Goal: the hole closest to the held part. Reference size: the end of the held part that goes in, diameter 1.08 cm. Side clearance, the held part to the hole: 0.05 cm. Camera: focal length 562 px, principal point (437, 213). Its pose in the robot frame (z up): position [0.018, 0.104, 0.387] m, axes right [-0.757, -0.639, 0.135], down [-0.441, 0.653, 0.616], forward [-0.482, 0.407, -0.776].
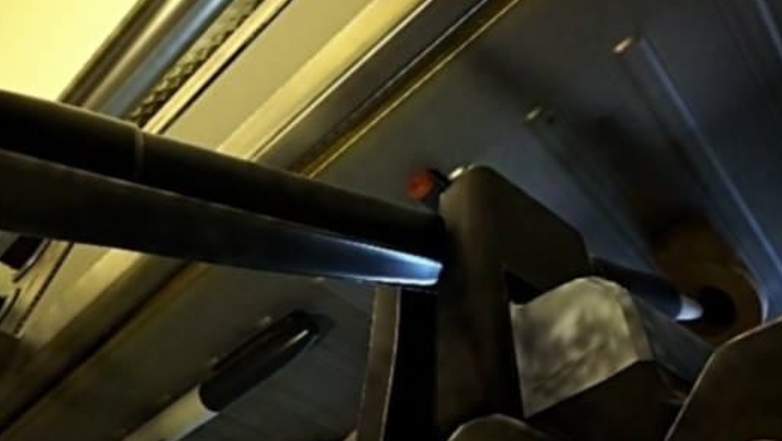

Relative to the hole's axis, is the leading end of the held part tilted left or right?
Right
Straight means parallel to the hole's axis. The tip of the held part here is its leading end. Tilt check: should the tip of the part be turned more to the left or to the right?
left
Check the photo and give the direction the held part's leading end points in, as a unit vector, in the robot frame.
[-0.95, -0.05, -0.30]
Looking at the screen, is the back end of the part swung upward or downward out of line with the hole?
upward
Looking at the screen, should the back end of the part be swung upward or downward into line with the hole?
downward
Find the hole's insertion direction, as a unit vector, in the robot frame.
[-0.84, 0.07, -0.53]
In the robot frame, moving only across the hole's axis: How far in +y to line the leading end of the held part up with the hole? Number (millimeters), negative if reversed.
-1
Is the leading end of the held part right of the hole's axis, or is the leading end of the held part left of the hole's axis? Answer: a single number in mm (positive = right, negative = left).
-2
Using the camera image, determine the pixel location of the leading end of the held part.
(696, 310)
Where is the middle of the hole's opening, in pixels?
(707, 310)
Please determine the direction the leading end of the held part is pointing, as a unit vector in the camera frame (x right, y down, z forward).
[0.71, 0.20, 0.67]
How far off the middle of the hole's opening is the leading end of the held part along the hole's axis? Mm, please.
Hard to tell when looking along the axis: about 0 to 7 mm. A side view would help.
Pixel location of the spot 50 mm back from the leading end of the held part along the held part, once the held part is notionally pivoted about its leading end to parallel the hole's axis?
(652, 330)
